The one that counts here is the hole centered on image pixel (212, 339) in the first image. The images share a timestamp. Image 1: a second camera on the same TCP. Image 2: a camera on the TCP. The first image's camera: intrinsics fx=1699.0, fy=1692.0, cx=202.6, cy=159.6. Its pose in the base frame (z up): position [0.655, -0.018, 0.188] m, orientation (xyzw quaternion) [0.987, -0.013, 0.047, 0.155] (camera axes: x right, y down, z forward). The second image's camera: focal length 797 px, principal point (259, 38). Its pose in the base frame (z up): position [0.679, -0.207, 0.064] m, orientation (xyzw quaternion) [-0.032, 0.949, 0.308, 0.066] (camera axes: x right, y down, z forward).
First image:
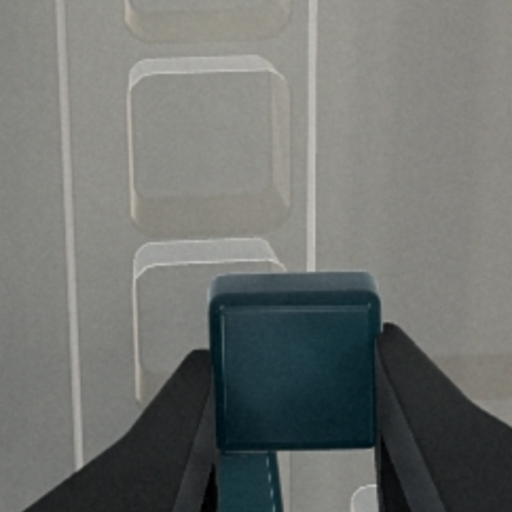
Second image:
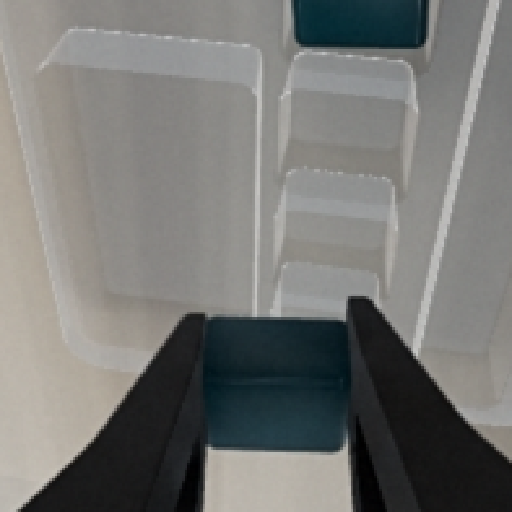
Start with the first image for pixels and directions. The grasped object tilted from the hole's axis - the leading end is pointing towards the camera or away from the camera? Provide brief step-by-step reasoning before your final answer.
If it were straight, the grasped object would be seen about 26° from end-on
It's seen about 23° from end-on
Its back end leans 26 - 23 = 3° towards the camera, so its leading end points away from the camera
Answer: away

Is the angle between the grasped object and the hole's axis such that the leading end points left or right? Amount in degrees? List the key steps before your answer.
Leading end at (293, 345)
10 mm back along its center line: (296, 378)
If it were straight, that would be at (306, 379)
The difference has a component of 9.0 px left
At about 8.55 px/mm, that's 9.0 / 8.55 = 1.1 mm
Its back end leans asin(1.1 / 10) = 6° that way, so its leading end points right
Answer: 6° right

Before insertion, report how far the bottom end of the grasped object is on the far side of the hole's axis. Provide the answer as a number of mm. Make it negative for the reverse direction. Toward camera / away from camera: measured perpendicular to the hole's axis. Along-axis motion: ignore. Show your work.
The first image: leading end at (293, 345), hole at (212, 339)
The second image: leading end at (276, 352), hole at (344, 150)
Let g be the gap along the axis, d the offset away from the first image's camera, and s the offset to the right in the first image
s ≈ 9.9 mm
In the first image it looks 3.1 mm out along the axis: 0.42 g + 0.91 d - 0.04 s = 3.1
In the second image it looks 29.5 mm out along the axis: 0.69 g - 0.7 d + 0.18 s = 29.5
Solving: g = 30.0 mm, d = -10.0 mm
Answer: -10.0
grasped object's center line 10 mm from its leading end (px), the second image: (275, 420)
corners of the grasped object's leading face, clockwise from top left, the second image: (202, 308), (351, 312), (342, 391), (208, 387)
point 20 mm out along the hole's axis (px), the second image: (335, 246)
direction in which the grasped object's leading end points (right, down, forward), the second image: [0.03, -0.60, 0.80]
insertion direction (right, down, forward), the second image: [0.14, -0.58, 0.80]
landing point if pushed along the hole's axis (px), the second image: (298, 196)
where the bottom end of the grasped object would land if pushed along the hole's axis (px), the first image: (261, 256)
